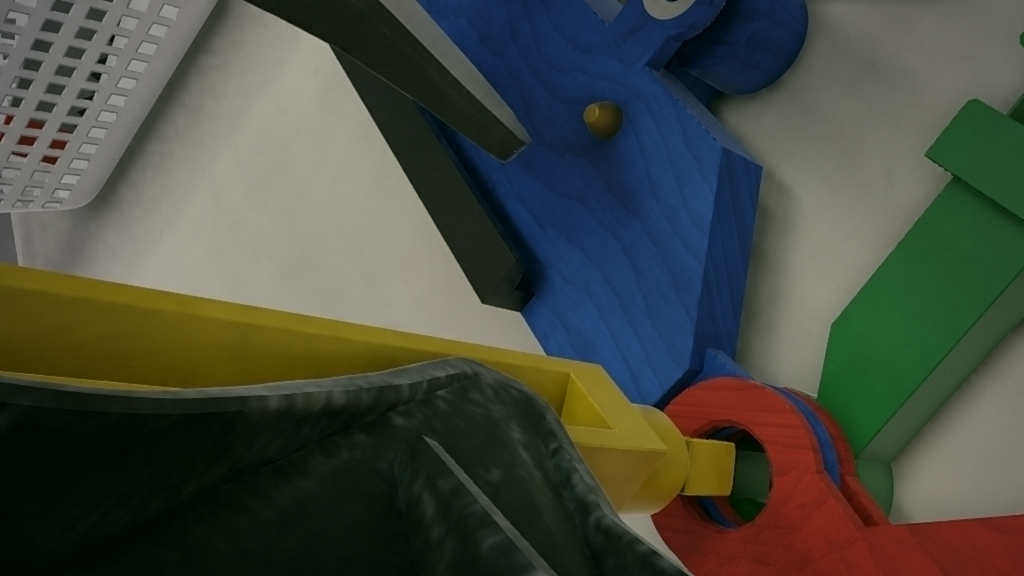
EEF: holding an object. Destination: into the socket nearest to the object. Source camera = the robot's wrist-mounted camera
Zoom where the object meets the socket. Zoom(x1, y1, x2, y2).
zoom(520, 276, 820, 576)
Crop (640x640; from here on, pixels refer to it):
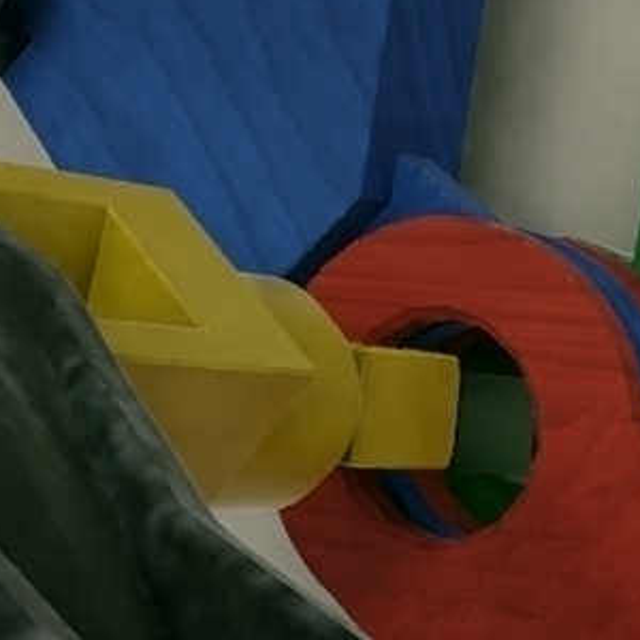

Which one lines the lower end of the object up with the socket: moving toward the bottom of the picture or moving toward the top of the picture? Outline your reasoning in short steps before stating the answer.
Leading end at (394, 401), socket at (432, 427)
Gap along the axis ≈ 3.1 mm
Pushed straight in, it lands at (414, 402)
Its miss has a component of 22.8 px toward the top of the picture
Scale that way ≈ 12.03 px/mm
Offset = 22.8 / 12.03 = 1.9 mm
Final answer: Down

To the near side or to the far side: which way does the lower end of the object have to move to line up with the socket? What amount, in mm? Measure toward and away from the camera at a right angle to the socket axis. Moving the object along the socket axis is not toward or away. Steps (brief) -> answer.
Leading end at (394, 401), socket at (432, 427)
Gap along the axis ≈ 3.1 mm
Pushed straight in, it lands at (414, 402)
Its miss has a component of 18.7 px to the far side
Scale that way ≈ 10.29 px/mm
Offset = 18.7 / 10.29 = 1.8 mm
Final answer: 1.8 mm to the near side

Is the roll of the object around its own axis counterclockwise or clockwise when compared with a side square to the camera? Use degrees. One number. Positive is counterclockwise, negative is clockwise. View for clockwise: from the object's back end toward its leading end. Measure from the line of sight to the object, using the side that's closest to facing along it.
-5
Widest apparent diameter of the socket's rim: 232 px
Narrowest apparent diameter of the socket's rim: 197 px
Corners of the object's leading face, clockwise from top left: (332, 346), (469, 366), (460, 459), (323, 433)
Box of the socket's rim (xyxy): [337, 312, 534, 543]
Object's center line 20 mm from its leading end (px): (249, 392)
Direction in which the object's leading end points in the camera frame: [0.70, 0.16, 0.70]
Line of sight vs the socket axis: 32 degrees
